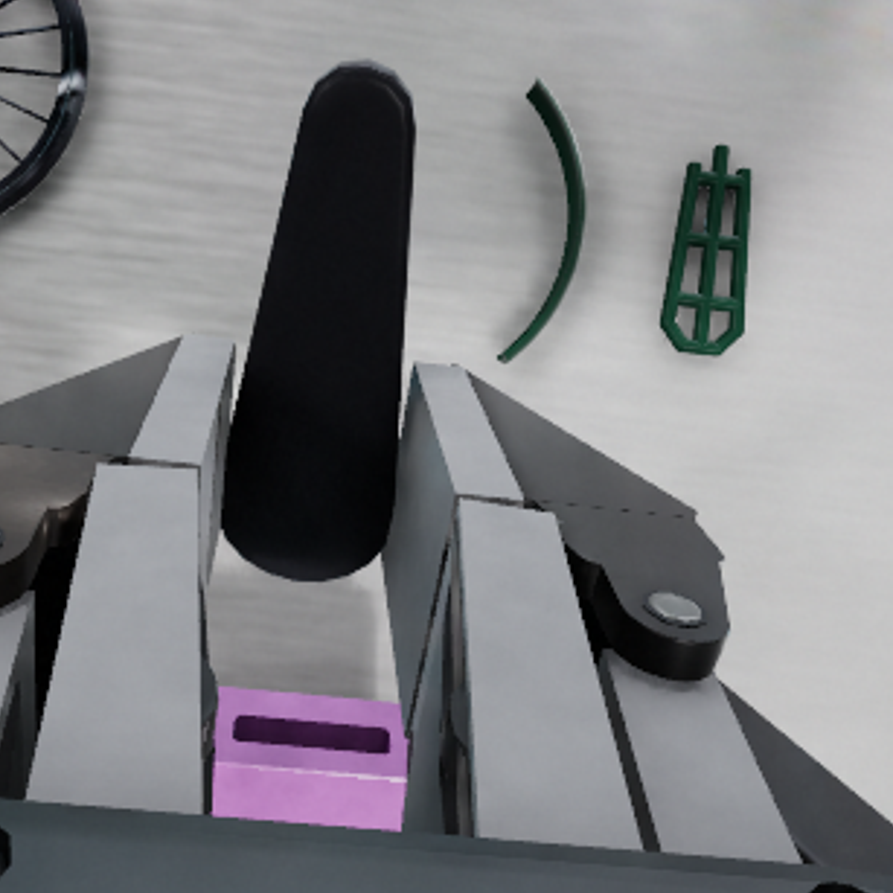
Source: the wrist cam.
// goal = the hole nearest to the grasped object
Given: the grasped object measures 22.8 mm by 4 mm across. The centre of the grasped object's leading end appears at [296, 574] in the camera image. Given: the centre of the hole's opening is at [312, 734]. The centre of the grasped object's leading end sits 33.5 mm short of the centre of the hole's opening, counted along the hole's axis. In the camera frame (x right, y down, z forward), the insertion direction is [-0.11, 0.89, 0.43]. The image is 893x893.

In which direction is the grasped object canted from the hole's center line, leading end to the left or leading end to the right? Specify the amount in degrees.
1° left

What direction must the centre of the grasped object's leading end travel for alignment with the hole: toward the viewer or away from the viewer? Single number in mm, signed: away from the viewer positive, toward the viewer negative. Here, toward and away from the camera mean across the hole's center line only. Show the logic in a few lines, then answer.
Leading end at [296, 574], hole at [312, 734]
Gap along the axis ≈ 33.5 mm
Pushed straight in, it lands at [275, 764]
Its miss has a component of 34.0 px toward the viewer
Scale that way ≈ 4.39 px/mm
Offset = 34.0 / 4.39 = 7.7 mm
Answer: 7.7

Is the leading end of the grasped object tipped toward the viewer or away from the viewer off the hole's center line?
away

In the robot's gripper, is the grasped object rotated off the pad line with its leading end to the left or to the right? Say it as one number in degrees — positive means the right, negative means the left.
0

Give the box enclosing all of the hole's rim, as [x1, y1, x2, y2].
[231, 714, 391, 755]

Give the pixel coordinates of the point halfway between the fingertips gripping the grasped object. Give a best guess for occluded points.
[311, 456]

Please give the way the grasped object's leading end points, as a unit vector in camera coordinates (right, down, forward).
[-0.12, 0.78, 0.61]

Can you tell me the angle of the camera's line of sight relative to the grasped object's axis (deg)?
47

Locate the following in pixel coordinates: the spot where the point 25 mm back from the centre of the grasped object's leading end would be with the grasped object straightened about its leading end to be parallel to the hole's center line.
[315, 401]
